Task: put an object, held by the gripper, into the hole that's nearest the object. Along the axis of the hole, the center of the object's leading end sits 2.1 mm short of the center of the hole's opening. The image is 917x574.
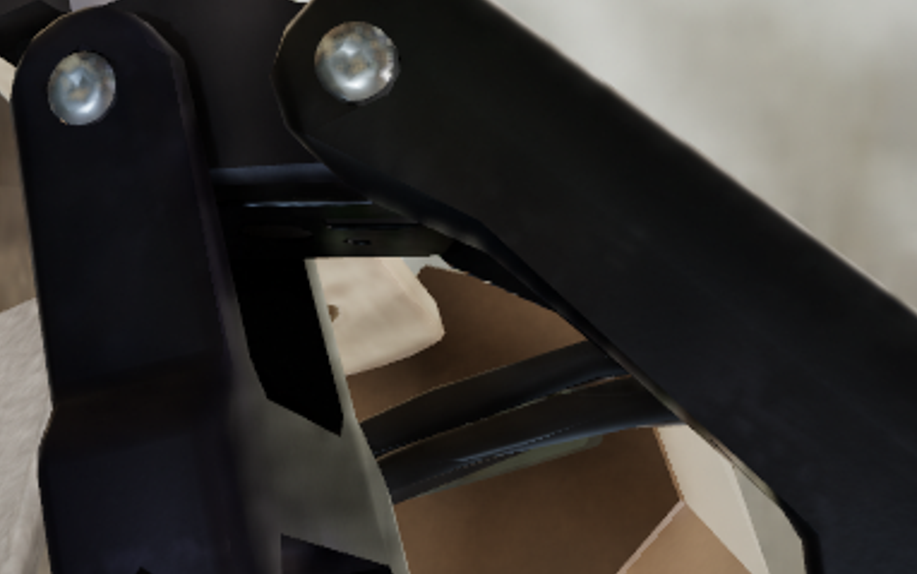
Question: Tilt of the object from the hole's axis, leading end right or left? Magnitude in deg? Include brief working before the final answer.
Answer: Leading end at (355, 354)
10 mm back along its center line: (331, 327)
If it were straight, that would be at (328, 330)
The difference has a component of 4.0 px right
At about 7.0 px/mm, that's 4.0 / 7.0 = 0.6 mm
Its tail end leans asin(0.6 / 10) = 3° that way, so its leading end points left
So: left, 3°
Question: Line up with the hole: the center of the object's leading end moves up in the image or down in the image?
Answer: down
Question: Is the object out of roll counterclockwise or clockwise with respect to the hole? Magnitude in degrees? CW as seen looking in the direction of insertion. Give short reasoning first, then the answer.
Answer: Across its leading end, its midline runs from (289, 372) to (423, 335)
Matched to the hole, that would run from (289, 373) to (423, 334)
So it's rolled about 1° clockwise
So: clockwise, 1°
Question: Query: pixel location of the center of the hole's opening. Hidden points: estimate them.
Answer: (479, 445)
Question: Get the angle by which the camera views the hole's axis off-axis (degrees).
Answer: 23°
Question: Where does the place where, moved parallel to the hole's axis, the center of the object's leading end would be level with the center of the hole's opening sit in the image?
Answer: (361, 359)
